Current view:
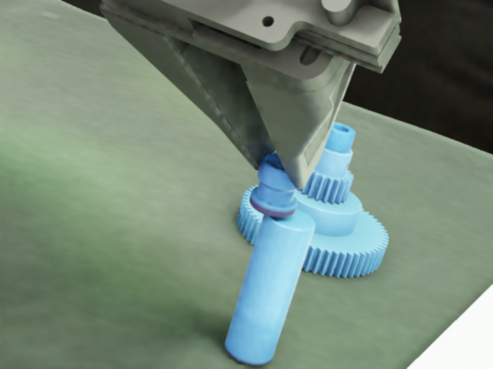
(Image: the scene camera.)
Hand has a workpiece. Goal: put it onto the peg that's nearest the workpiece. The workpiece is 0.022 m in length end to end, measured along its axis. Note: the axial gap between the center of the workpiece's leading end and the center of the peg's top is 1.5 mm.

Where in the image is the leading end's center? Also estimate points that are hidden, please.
(272, 206)
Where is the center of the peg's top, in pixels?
(290, 216)
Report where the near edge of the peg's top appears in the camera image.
(287, 227)
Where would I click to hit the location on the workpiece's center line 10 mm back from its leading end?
(279, 176)
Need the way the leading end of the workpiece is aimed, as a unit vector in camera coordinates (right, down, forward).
[-0.21, 0.88, 0.43]
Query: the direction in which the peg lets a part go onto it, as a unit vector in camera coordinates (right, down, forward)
[-0.26, 0.89, 0.38]
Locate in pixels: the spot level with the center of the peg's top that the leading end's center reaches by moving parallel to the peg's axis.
(270, 210)
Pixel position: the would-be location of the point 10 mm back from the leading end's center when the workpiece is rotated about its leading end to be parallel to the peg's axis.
(281, 176)
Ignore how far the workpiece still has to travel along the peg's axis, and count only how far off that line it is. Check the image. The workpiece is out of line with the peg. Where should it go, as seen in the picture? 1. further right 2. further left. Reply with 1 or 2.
1
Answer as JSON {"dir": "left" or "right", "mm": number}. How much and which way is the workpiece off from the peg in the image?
{"dir": "left", "mm": 6.2}
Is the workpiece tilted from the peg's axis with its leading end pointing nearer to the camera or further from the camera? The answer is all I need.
Further
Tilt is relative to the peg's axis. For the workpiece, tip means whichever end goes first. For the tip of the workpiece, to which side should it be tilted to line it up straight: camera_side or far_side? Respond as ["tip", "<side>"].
["tip", "camera_side"]
